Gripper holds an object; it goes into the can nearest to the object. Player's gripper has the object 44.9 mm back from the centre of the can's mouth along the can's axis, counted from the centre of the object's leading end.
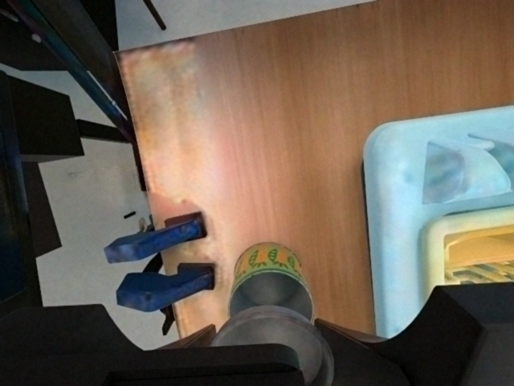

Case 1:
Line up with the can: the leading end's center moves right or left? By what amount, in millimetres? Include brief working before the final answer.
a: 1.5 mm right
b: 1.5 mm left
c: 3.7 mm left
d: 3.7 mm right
Leading end at (267, 354), can at (270, 310)
Gap along the axis ≈ 44.9 mm
Pushed straight in, it lands at (265, 302)
Its miss has a component of 5.1 px left
Scale that way ≈ 1.37 px/mm
Offset = 5.1 / 1.37 = 3.7 mm
=> d
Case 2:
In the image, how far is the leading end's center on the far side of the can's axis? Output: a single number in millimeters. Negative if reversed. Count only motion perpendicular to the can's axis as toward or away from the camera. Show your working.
Leading end at (267, 354), can at (270, 310)
Gap along the axis ≈ 44.9 mm
Pushed straight in, it lands at (265, 302)
Its miss has a component of 8.9 px toward the camera
Scale that way ≈ 1.26 px/mm
Offset = 8.9 / 1.26 = 7.1 mm
=> -7.1
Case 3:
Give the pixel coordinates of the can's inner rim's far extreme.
(273, 348)
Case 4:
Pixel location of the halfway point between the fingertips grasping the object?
(263, 327)
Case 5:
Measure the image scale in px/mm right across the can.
1.4
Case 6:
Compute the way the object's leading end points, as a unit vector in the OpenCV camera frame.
[-0.01, -0.19, 0.98]
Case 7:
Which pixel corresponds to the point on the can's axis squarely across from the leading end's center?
(275, 365)
